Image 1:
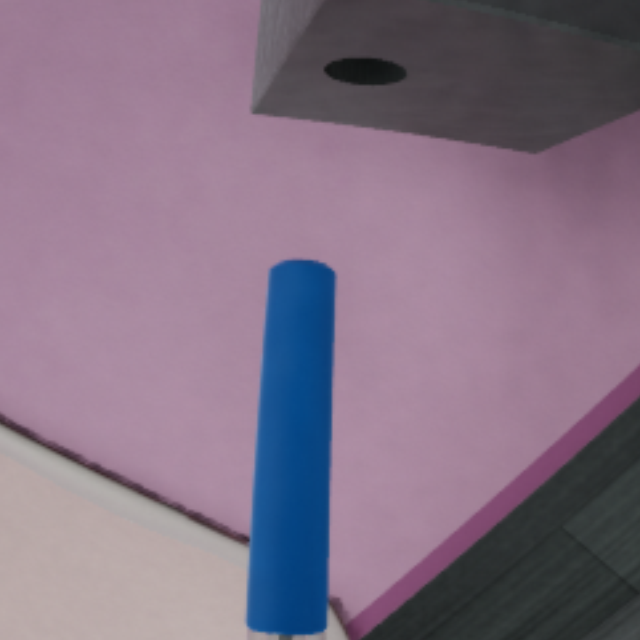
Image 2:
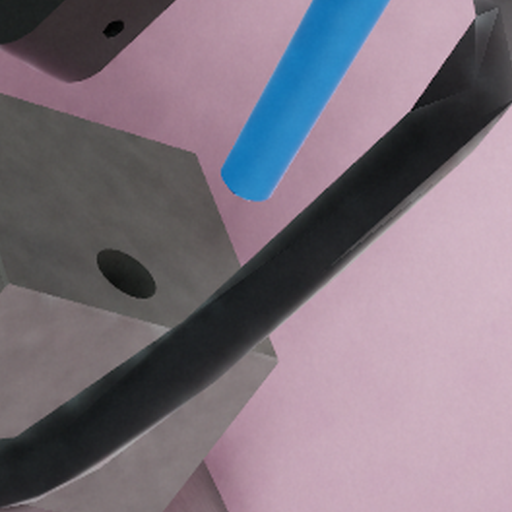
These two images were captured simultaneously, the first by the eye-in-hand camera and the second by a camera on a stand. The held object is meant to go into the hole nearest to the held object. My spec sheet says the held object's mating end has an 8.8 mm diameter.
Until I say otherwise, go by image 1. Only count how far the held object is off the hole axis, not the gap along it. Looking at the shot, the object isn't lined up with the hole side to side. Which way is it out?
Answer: Left
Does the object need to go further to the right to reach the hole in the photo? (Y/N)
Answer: Y
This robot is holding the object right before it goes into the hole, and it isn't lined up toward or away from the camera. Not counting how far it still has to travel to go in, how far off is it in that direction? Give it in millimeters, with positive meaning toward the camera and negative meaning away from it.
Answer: -1.9 mm
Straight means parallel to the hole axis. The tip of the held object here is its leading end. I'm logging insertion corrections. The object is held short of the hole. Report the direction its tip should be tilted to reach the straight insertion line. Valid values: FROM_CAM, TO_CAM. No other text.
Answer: TO_CAM
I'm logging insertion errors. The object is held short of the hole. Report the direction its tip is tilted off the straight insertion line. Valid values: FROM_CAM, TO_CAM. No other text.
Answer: FROM_CAM
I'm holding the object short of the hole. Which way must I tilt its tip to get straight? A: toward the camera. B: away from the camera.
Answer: A
